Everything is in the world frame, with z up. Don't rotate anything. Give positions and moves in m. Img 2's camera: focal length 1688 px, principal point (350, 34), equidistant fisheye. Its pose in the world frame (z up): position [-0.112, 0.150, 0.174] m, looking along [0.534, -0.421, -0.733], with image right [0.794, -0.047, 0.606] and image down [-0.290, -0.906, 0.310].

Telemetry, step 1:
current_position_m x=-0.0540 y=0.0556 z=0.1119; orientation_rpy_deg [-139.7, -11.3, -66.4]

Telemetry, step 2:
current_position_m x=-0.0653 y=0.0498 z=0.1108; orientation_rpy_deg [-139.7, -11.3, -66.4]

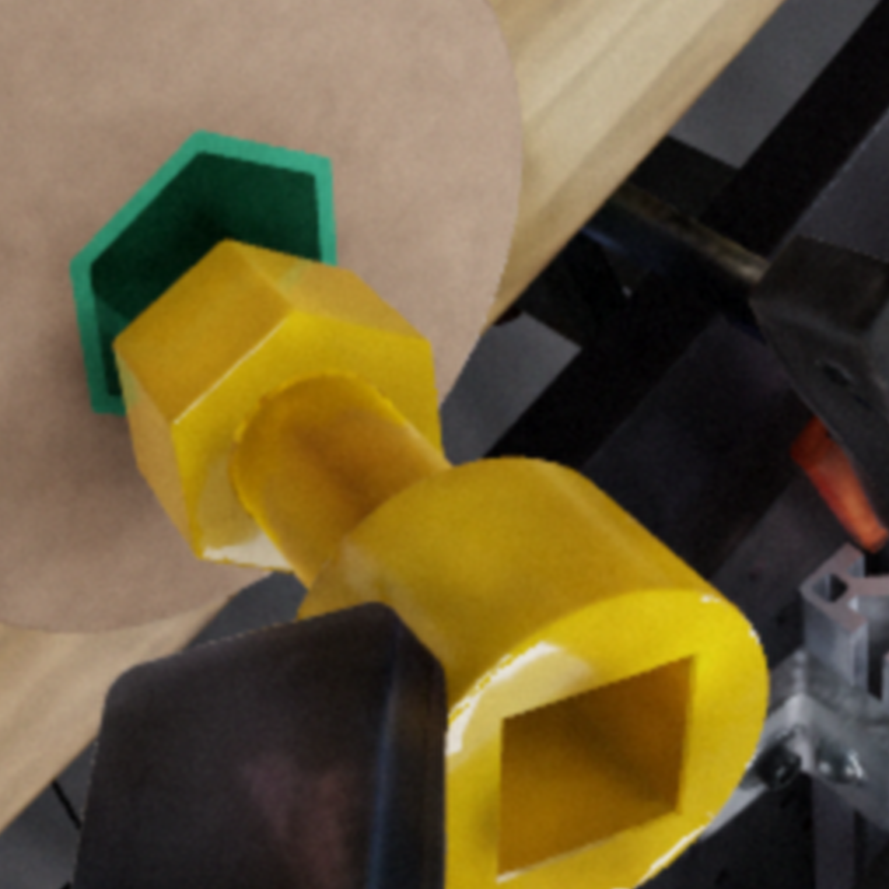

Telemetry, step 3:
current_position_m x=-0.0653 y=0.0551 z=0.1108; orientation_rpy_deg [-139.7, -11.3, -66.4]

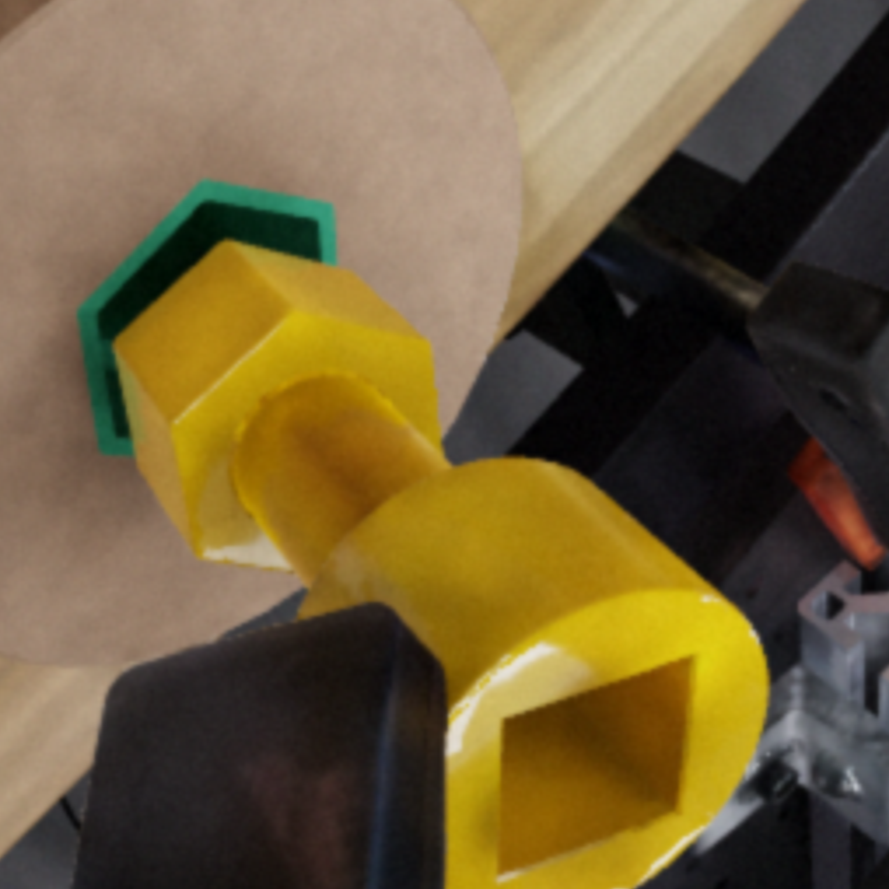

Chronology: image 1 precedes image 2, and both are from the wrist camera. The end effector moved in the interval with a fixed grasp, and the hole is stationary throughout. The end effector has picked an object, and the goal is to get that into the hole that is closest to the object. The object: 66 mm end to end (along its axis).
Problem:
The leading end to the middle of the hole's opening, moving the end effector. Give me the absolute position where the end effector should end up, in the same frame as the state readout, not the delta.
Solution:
x=-0.0639 y=0.0558 z=0.1041
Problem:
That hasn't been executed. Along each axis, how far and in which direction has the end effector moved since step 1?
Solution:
x=-0.0113 y=-0.0005 z=-0.0011
